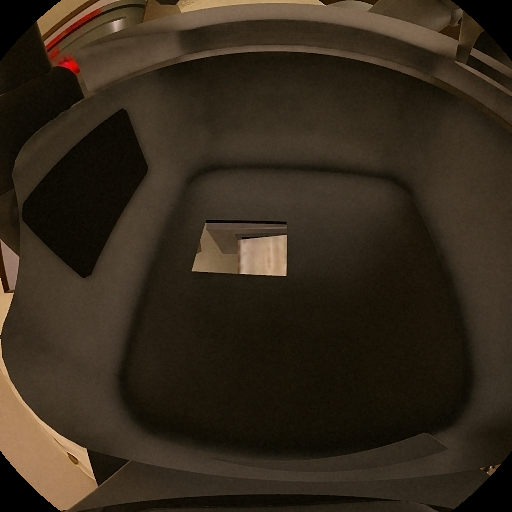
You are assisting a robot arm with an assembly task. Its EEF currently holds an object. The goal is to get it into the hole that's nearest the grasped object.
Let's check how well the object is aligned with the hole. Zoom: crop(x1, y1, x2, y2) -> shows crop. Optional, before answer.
crop(200, 170, 350, 320)
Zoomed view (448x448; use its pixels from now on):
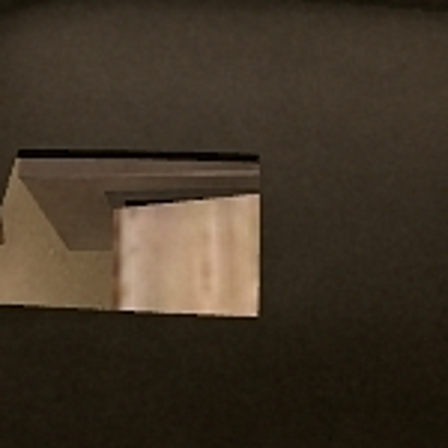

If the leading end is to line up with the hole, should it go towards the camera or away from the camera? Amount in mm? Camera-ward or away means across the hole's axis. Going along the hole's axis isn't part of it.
3.0 mm away

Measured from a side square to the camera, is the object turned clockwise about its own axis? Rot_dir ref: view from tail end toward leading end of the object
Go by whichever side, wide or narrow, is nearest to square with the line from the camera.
no

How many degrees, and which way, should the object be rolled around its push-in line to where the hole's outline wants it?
12° clockwise.

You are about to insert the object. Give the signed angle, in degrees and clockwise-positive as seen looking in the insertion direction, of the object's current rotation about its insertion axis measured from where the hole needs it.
-12°

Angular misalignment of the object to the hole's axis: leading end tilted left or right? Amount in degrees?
1° left
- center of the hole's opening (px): [214, 217]
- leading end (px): [228, 224]
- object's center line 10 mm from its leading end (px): [230, 264]
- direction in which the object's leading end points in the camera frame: [-0.01, -0.96, 0.28]
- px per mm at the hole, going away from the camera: 1.4
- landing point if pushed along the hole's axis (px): [228, 213]
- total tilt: 1°
